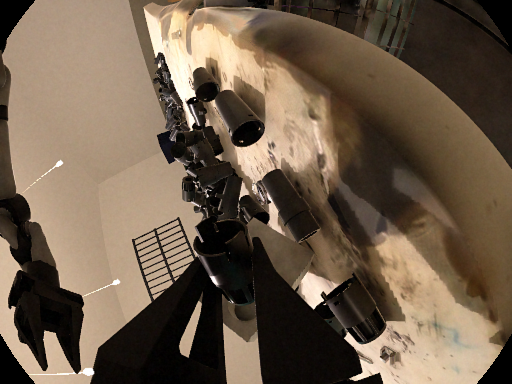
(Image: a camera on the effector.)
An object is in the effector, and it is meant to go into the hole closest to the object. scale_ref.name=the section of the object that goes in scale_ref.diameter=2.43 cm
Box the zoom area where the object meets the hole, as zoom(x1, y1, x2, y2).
zoom(200, 180, 350, 330)
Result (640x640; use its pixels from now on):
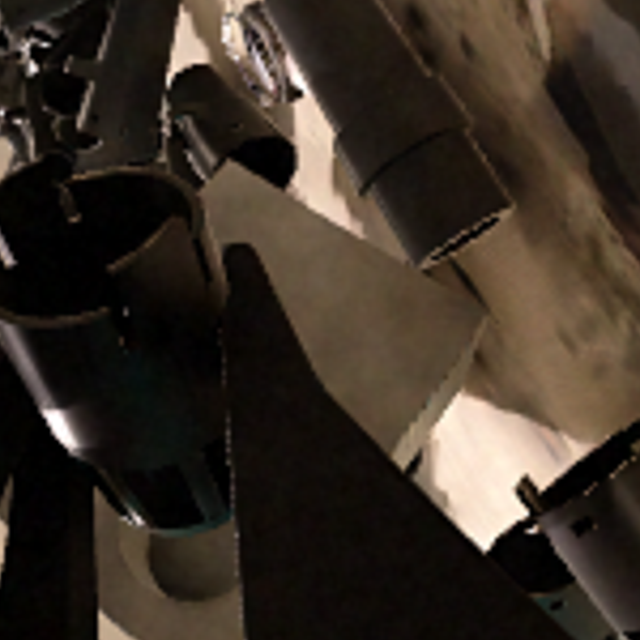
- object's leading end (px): (187, 467)
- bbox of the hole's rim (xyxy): [118, 462, 265, 601]
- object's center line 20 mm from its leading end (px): (139, 364)
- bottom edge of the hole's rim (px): (190, 602)
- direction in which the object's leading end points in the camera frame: [0.23, 0.87, 0.43]
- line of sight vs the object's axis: 39°
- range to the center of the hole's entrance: 15.3 cm

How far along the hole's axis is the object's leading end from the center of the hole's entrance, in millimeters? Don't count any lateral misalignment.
Unclear from nearly end-on: roughly 37 to 53 mm. A look from the side would settle it.
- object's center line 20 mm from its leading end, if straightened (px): (159, 422)
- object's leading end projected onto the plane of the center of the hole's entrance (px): (225, 525)

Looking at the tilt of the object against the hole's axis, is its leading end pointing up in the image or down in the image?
down

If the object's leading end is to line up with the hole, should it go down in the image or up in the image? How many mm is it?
down, 1.0 mm

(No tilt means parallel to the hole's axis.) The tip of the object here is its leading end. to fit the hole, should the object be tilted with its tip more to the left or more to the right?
left

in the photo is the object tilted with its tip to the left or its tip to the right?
right
